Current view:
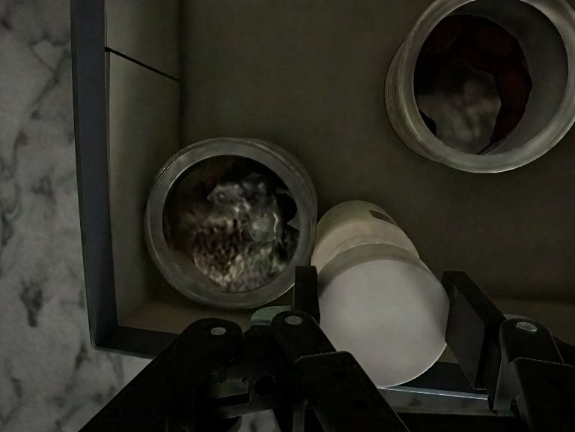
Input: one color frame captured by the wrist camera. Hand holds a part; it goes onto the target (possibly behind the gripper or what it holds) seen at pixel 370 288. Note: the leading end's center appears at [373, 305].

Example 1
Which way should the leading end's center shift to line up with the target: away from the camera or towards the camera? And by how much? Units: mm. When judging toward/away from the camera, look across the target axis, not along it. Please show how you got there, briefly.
Leading end at [373, 305], target at [370, 288]
Gap along the axis ≈ 29.4 mm
Pushed straight on, it lands at [365, 281]
Its miss has a component of 8.2 px towards the camera
Scale that way ≈ 2.3 px/mm
Offset = 8.2 / 2.3 = 3.6 mm
So: Away, 3.6 mm
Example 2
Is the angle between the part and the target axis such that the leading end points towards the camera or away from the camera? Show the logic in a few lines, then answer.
Leading end at [373, 305]
10 mm back along its center line: [378, 317]
If it were straight, that would be at [376, 315]
The difference has a component of 2.2 px away from the camera
At about 2.83 px/mm, that's 2.2 / 2.83 = 0.8 mm
Its back end leans asin(0.8 / 10) = 5° that way, so its leading end points towards the camera
So: Towards
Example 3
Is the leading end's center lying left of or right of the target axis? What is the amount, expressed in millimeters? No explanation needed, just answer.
Left, 0.8 mm
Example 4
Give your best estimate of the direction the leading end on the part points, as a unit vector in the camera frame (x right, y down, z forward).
[0.01, -0.22, 0.97]
